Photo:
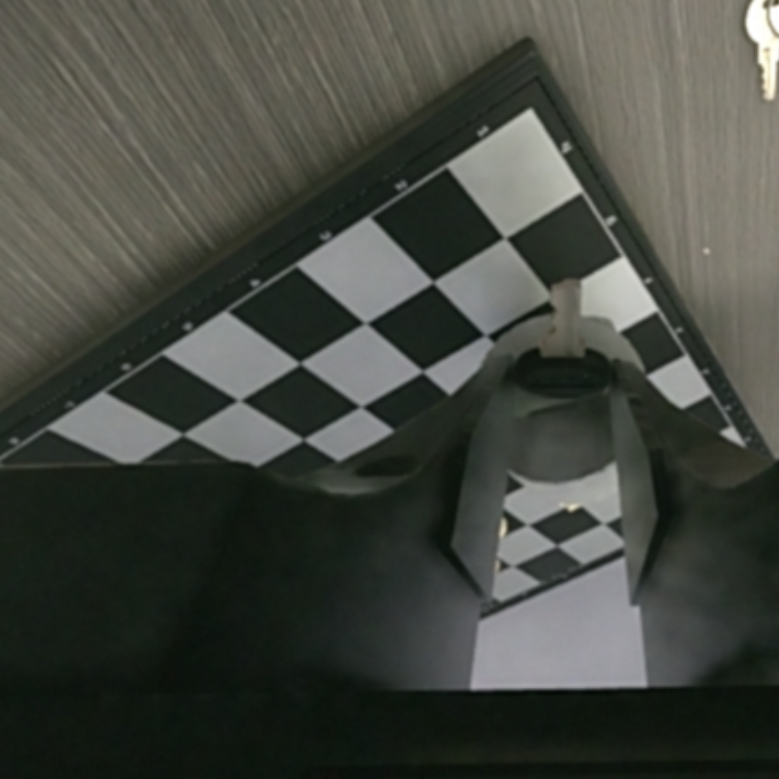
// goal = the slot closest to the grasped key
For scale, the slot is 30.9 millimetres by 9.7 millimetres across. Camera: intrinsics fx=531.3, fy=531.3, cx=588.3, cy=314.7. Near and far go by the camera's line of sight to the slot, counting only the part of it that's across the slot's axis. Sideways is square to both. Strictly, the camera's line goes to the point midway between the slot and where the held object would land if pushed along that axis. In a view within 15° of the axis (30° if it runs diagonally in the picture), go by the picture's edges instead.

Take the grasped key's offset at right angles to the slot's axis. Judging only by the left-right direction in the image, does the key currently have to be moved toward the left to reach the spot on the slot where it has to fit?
Yes
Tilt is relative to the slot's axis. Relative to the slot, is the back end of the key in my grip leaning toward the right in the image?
Yes
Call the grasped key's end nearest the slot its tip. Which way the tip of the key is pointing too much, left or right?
It points too much to the left.
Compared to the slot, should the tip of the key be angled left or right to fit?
Right.
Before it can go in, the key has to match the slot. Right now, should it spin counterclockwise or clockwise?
counterclockwise
